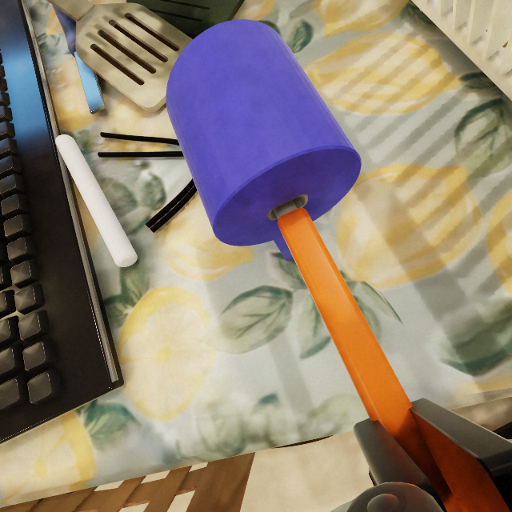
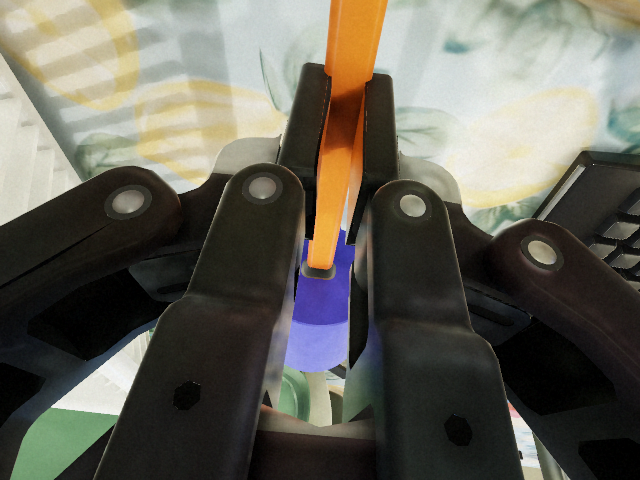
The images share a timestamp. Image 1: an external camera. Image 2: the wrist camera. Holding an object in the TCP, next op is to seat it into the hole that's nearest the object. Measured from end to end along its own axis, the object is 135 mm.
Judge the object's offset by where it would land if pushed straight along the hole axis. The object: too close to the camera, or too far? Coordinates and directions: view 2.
Too far
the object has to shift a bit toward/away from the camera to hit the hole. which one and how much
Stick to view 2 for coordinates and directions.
toward, 1 mm
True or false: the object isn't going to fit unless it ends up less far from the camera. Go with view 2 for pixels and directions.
True
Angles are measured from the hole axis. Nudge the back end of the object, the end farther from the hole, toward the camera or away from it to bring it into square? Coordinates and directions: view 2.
Away from it
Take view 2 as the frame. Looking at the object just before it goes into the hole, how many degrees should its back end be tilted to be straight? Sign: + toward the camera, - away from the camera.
-5°
